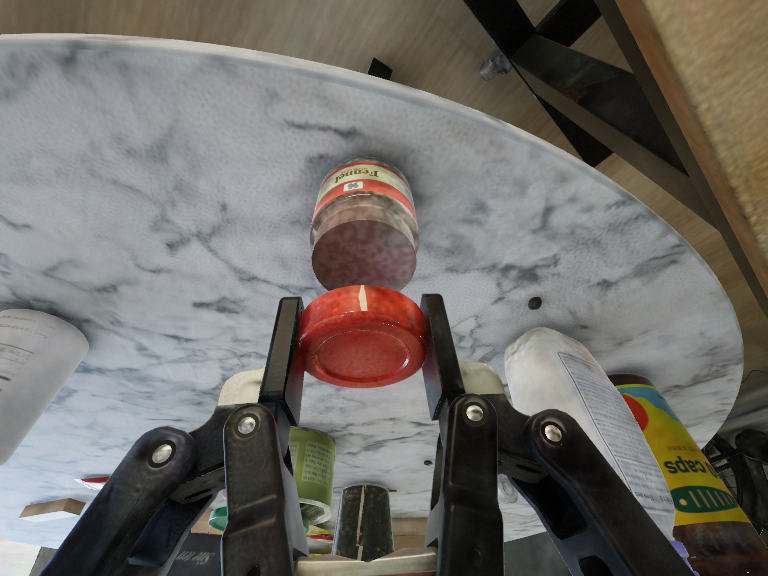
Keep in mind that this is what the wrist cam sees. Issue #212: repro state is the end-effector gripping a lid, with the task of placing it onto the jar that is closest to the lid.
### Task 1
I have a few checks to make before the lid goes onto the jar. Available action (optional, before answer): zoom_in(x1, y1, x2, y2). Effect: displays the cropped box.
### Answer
zoom_in(240, 170, 510, 440)
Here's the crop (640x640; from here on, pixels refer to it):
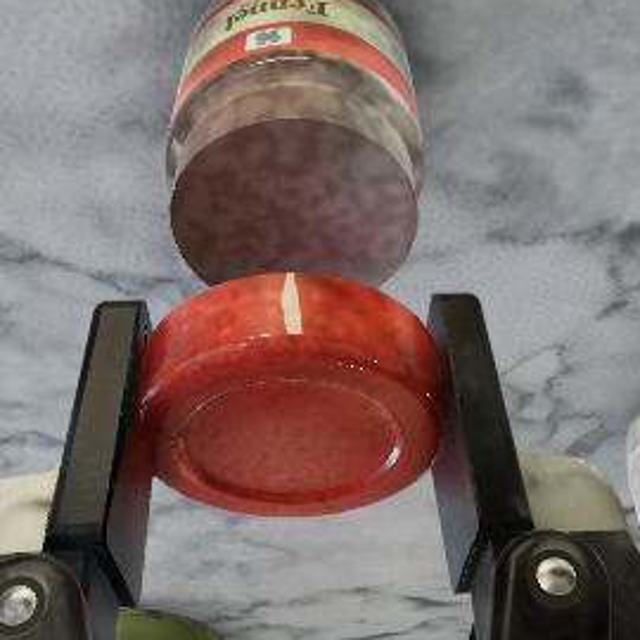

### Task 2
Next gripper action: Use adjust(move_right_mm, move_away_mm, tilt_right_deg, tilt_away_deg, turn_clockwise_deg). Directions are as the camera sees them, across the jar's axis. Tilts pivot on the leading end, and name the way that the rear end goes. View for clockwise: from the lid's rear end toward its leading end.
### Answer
adjust(0.2, -11.0, 0, -3, 0)

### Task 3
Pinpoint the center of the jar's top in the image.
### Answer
(294, 226)

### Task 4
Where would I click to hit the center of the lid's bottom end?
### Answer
(292, 373)

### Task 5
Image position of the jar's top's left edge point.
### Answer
(167, 224)

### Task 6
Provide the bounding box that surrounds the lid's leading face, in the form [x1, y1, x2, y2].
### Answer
[143, 271, 437, 451]

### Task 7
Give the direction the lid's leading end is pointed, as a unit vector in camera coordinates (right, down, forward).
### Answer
[-0.04, -0.73, 0.69]

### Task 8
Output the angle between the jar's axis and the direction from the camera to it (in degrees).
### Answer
39.2

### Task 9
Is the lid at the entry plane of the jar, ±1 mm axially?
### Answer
No

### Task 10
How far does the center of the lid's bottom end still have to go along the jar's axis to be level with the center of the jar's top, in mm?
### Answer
21.4 mm

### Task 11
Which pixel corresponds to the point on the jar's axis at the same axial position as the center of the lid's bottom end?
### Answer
(294, 322)

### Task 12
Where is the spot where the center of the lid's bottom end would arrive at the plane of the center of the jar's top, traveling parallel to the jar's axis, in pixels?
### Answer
(293, 276)

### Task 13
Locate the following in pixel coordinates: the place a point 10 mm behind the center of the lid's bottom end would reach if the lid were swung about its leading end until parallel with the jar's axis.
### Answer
(291, 427)
